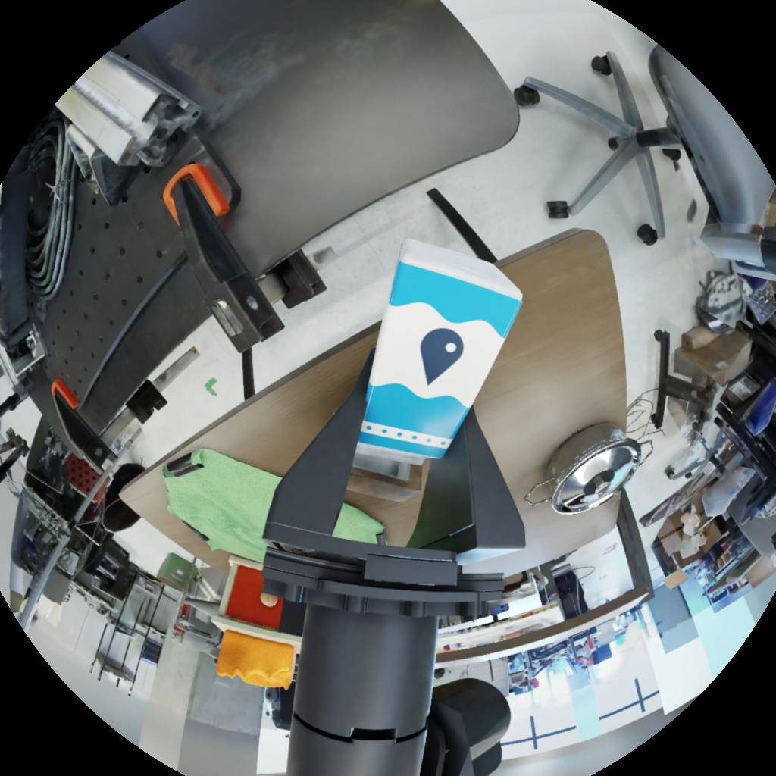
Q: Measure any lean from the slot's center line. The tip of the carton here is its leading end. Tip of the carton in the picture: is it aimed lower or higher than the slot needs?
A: lower

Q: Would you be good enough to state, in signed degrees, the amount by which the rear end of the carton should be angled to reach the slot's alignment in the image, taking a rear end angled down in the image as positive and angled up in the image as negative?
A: +15°

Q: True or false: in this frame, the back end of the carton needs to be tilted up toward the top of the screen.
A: False

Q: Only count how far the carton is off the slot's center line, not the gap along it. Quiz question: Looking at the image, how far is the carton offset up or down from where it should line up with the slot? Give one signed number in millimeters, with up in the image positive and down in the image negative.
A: -6.0 mm

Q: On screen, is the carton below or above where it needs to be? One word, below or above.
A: below

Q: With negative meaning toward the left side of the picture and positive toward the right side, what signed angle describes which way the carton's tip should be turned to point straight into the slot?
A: -6°

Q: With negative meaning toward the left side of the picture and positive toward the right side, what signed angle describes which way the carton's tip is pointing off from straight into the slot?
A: +6°

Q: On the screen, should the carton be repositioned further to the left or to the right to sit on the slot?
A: It should be repositioned further to the left.

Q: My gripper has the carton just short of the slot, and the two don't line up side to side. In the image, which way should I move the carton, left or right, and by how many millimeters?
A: Left, 1.5 mm

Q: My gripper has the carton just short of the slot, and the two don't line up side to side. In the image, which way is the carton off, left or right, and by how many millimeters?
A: Right, 1.5 mm
